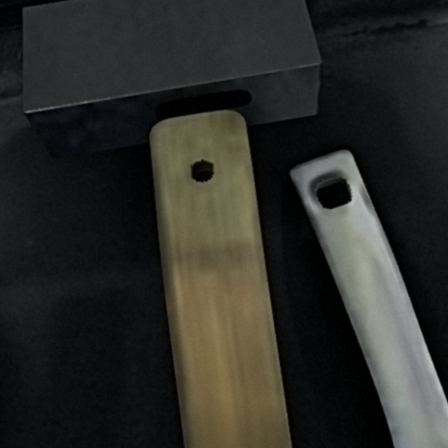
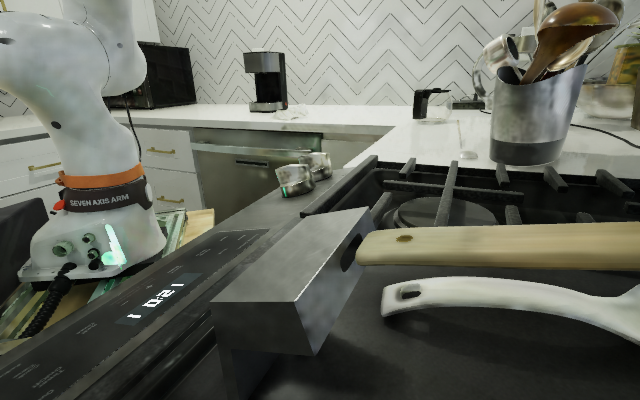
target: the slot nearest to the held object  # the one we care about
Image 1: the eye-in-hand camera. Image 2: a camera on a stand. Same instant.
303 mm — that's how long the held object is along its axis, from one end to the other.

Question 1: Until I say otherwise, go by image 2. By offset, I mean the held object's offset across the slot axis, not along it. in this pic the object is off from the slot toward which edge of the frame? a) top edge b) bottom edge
a
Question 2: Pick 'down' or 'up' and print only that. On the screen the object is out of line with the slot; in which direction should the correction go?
down
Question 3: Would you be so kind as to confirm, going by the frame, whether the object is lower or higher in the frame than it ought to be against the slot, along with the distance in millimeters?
Higher, 1 mm
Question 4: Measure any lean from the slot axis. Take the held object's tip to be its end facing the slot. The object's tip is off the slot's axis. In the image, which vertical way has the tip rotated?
Up
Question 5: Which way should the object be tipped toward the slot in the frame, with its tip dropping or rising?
dropping
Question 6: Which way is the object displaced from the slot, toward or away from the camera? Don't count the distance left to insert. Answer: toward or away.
toward
